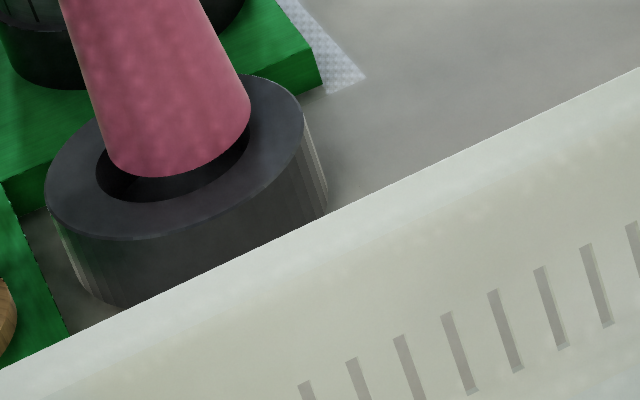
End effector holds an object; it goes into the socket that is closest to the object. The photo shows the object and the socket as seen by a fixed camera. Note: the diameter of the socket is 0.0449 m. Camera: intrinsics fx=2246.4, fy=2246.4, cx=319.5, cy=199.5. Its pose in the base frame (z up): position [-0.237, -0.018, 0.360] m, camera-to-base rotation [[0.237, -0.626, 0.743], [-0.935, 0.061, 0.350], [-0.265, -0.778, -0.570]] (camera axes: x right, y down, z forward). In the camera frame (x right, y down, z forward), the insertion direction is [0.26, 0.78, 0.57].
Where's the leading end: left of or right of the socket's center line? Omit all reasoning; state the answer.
right
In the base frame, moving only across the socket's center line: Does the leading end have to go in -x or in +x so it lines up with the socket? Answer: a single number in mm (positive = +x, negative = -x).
-3.5
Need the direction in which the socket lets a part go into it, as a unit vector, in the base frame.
[0.00, 0.00, -1.00]
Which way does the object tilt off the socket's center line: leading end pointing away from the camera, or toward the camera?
away
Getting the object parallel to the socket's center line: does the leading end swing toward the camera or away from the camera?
toward
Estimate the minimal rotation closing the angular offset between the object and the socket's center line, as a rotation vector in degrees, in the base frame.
[-1, 5, 0]
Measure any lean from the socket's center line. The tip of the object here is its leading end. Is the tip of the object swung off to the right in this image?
Yes.
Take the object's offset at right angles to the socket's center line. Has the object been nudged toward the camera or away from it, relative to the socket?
Away from it
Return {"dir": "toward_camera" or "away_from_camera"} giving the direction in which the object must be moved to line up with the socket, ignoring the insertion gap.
{"dir": "toward_camera"}
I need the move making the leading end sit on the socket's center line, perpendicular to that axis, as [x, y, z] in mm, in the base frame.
[-3.5, 2.7, 0.0]
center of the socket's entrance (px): (172, 151)
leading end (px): (178, 125)
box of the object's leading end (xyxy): [106, 76, 251, 177]
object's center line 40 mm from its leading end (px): (131, 14)
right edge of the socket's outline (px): (248, 123)
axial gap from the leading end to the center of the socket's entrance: 6.1 mm
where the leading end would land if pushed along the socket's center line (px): (185, 143)
